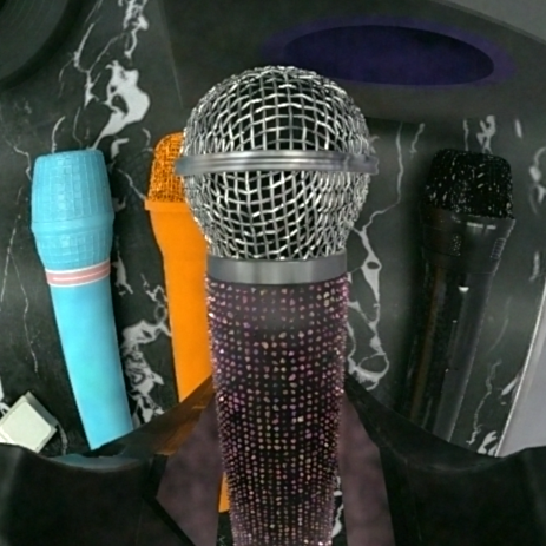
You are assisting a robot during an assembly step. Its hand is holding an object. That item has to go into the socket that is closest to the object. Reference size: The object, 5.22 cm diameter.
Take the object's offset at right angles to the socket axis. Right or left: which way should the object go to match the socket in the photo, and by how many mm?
Right, 28.4 mm
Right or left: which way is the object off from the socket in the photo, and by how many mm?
Left, 28.4 mm
